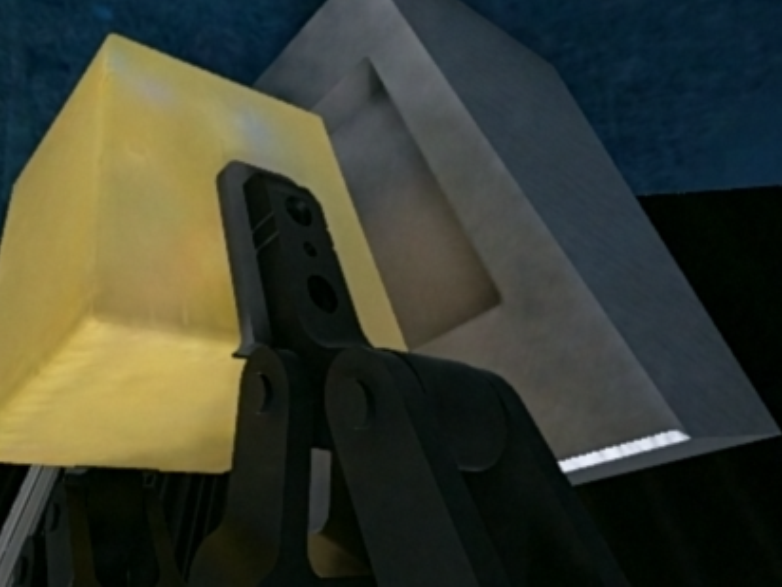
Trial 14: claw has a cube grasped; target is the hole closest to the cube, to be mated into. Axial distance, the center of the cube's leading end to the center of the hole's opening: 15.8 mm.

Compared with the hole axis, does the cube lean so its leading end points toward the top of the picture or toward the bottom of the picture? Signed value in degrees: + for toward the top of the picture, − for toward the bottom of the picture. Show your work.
Leading end at (276, 283)
50 mm back along its center line: (117, 245)
If it were straight, that would be at (113, 263)
The difference has a component of 18.1 px toward the top of the picture
At about 4.44 px/mm, that's 18.1 / 4.44 = 4.1 mm
Its tail end leans asin(4.1 / 50) = 5° that way, so its leading end points toward the bottom of the picture
So: -5

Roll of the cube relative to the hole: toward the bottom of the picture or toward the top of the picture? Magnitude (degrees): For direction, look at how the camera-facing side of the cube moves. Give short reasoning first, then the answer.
Across its leading end, its midline runs from (254, 180) to (308, 435)
Matched to the hole, that would run from (256, 178) to (306, 436)
So it's rolled about 2° toward the top of the picture
So: 2° up
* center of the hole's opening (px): (329, 225)
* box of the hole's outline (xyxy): [236, 54, 507, 413]
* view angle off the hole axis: 46°
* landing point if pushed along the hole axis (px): (318, 289)
